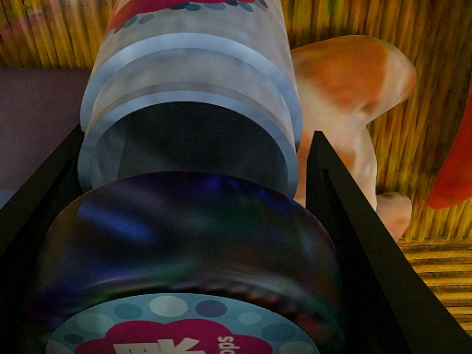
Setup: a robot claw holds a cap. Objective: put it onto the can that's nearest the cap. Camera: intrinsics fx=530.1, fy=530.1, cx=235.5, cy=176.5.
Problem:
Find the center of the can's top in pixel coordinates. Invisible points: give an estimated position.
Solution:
(189, 182)
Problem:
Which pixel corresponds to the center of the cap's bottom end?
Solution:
(191, 275)
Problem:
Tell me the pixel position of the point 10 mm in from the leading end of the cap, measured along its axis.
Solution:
(187, 327)
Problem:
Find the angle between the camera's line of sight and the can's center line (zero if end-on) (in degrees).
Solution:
44
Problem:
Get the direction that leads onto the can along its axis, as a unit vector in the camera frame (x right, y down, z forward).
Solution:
[-0.02, -0.69, 0.73]
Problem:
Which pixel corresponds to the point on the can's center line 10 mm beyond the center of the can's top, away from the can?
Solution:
(186, 223)
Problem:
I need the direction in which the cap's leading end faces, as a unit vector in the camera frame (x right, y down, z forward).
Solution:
[0.00, -0.68, 0.73]
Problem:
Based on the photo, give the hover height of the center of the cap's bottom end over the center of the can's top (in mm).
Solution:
15.5
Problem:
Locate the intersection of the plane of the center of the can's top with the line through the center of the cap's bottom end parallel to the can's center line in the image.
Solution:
(195, 208)
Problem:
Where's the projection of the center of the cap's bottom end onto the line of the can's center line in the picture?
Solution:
(185, 249)
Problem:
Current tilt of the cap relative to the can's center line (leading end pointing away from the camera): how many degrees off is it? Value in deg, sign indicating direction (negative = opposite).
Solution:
0
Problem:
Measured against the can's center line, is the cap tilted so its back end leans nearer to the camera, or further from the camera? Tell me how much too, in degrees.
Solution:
0°
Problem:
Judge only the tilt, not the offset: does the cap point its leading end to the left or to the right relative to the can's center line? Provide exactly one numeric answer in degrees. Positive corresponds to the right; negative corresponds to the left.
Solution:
1
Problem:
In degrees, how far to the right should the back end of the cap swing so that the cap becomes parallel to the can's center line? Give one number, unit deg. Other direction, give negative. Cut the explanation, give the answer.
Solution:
1
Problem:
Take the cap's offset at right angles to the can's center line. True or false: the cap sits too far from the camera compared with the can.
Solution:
True
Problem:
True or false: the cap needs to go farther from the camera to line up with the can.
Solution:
False
